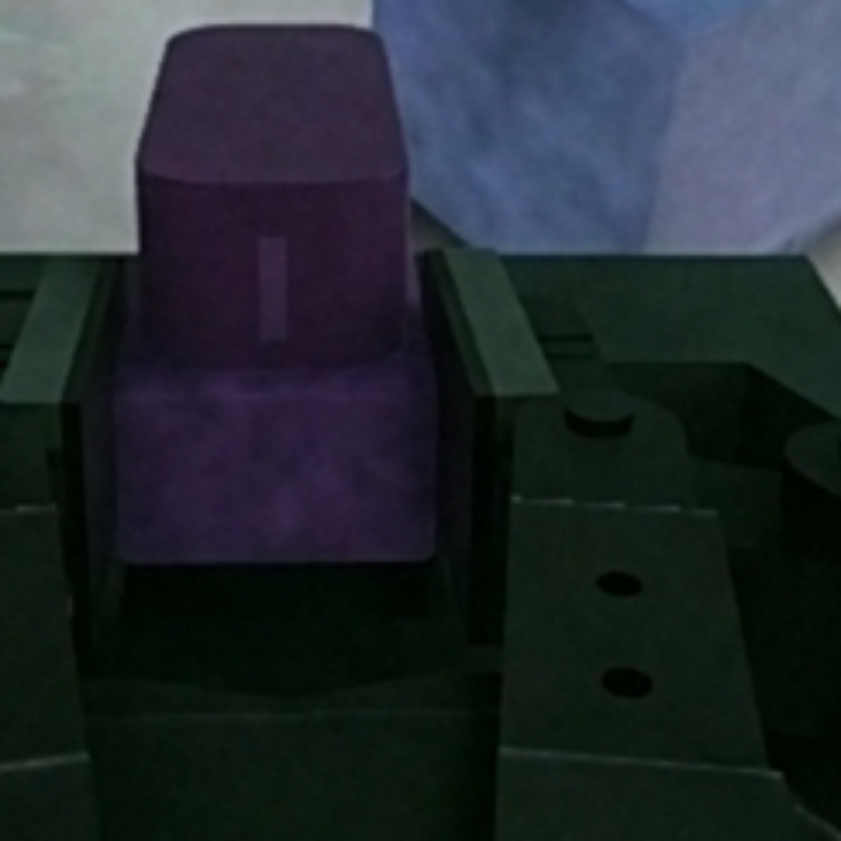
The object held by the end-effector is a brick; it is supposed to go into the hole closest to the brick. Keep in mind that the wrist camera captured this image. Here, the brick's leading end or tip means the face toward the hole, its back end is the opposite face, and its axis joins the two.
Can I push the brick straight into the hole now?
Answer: Not yet. Tilt the brick's back end 4 deg to the near side, pivoting on its leading end. Move the brick 1.8 mm to the far side. Then slide it straight in.
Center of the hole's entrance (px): (275, 426)
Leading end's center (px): (277, 405)
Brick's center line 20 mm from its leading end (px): (275, 239)
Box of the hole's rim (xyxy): [86, 289, 450, 618]
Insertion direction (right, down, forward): [0.00, 0.92, 0.40]
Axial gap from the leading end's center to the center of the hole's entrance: 3.9 mm
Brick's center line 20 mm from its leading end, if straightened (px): (277, 244)
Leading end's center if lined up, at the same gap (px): (275, 397)
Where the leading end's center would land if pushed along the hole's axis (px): (278, 435)
